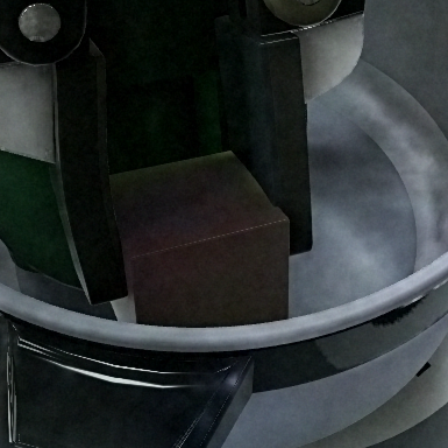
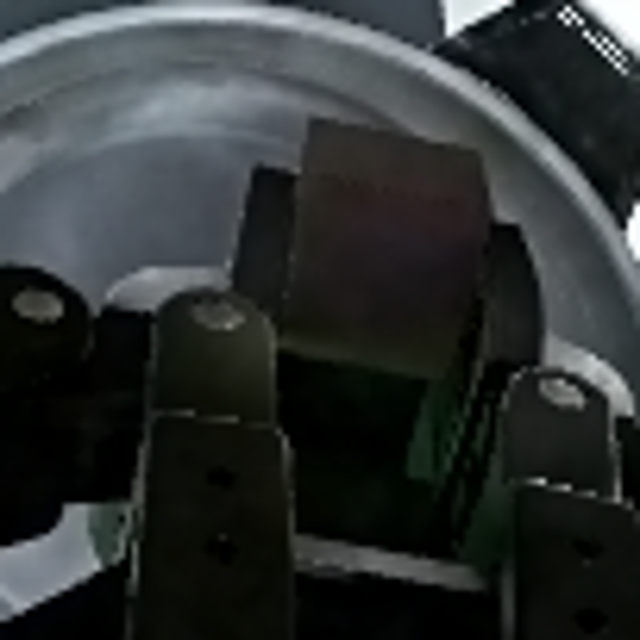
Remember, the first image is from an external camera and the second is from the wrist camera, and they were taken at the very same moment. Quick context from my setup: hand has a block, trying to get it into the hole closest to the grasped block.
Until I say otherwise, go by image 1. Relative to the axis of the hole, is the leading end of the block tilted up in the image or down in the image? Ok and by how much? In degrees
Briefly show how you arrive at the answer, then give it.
Leading end at x=169, y=223
20 mm back along its center line: x=205, y=286
If it were straight, that would be at x=206, y=280
The difference has a component of 6.2 px down in the image
At about 5.21 px/mm, that's 6.2 / 5.21 = 1.2 mm
Its rear end leans asin(1.2 / 20) = 3° that way, so its leading end points up in the image
So: 3 degrees up
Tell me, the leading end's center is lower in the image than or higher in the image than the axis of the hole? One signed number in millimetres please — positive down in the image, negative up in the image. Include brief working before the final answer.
Leading end at x=169, y=223, hole at x=155, y=148
Gap along the axis ≈ 8.0 mm
Pushed straight in, it lands at x=156, y=204
Its miss has a component of 56.1 px down in the image
Scale that way ≈ 4.79 px/mm
Offset = 56.1 / 4.79 = 11.7 mm
So: +11.7
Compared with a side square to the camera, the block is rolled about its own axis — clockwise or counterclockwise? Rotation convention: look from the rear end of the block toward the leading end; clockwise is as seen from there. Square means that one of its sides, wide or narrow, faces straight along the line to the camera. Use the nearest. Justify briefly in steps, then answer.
Across its leading end, its midline runs from x=100, y=239 to x=233, y=208
Square to the camera, that would run from x=107, y=259 to x=229, y=188
So it's rolled about 21° clockwise
So: clockwise
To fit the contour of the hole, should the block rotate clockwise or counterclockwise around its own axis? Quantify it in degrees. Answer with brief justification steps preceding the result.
Across its leading end, its midline runs from x=100, y=239 to x=233, y=208
Matched to the hole, that would run from x=100, y=241 to x=233, y=207
So it's rolled about 1° clockwise
So: 1 degree counterclockwise
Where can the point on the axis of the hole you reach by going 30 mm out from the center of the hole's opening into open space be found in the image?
x=210, y=221
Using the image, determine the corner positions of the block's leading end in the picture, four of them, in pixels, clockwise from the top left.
x=92, y=177, x=232, y=149, x=235, y=263, x=107, y=296
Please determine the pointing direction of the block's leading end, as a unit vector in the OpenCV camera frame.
[-0.42, -0.43, 0.80]
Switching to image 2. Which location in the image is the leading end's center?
x=357, y=323
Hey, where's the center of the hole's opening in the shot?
x=337, y=412
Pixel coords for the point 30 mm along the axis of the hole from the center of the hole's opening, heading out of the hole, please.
x=383, y=218
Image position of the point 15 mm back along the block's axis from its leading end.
x=380, y=227
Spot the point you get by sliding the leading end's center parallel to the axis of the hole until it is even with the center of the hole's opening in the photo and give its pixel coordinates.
x=346, y=370
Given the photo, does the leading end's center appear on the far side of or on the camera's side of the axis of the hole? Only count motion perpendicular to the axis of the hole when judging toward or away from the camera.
far side
